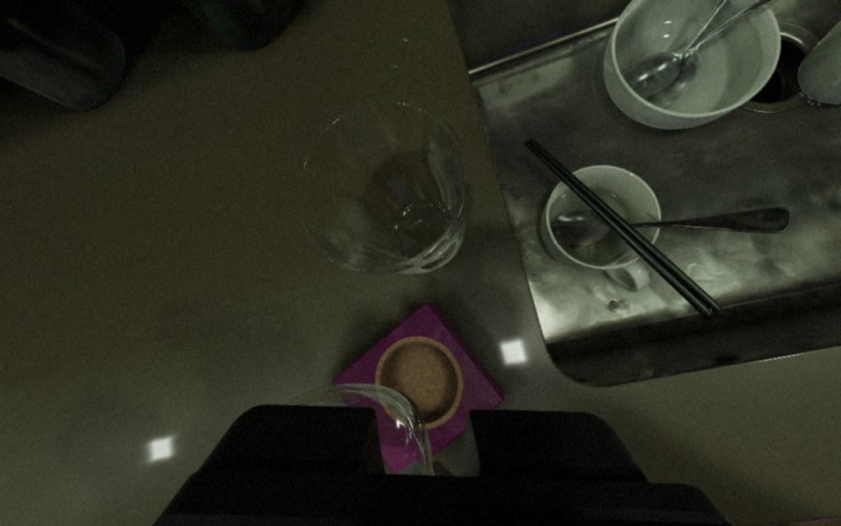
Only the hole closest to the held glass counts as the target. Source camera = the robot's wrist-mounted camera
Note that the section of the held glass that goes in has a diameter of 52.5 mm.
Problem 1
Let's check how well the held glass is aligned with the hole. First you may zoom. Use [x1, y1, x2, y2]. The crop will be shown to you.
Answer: [230, 246, 510, 526]
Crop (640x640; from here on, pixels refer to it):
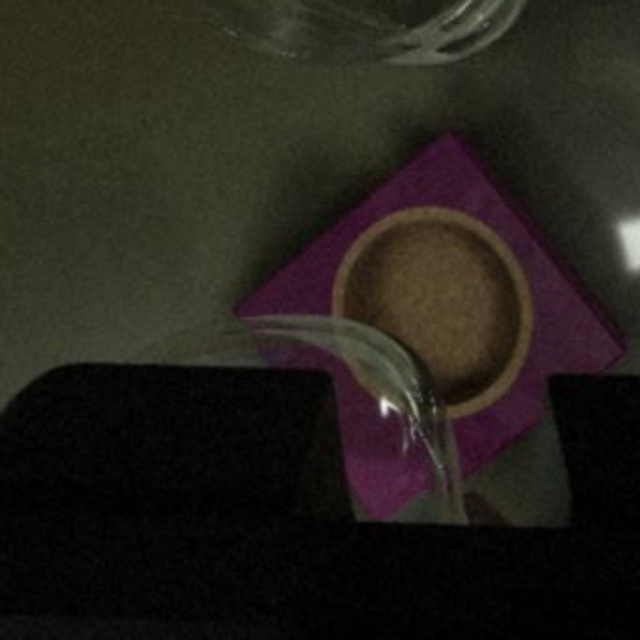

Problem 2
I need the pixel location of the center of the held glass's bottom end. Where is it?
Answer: (357, 413)

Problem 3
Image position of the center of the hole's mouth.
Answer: (429, 311)

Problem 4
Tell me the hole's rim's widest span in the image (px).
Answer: 190 px

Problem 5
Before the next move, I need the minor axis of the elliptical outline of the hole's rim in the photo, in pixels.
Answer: 175 px

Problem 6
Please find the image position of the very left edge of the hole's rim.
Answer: (342, 307)

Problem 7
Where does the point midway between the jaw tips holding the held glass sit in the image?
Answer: (447, 512)

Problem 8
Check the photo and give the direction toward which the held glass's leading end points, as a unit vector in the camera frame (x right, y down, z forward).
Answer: [0.16, 0.15, 0.98]

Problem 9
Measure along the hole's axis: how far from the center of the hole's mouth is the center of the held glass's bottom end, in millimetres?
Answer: 32.9 mm

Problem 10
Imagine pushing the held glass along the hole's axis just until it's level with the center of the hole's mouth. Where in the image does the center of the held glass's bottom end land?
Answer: (391, 376)

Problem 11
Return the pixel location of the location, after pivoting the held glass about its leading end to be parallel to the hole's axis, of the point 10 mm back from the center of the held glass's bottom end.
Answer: (344, 427)

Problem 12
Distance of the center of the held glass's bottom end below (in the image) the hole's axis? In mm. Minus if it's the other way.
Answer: 19.5

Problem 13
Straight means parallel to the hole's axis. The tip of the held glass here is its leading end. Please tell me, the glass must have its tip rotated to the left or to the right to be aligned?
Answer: To the right.
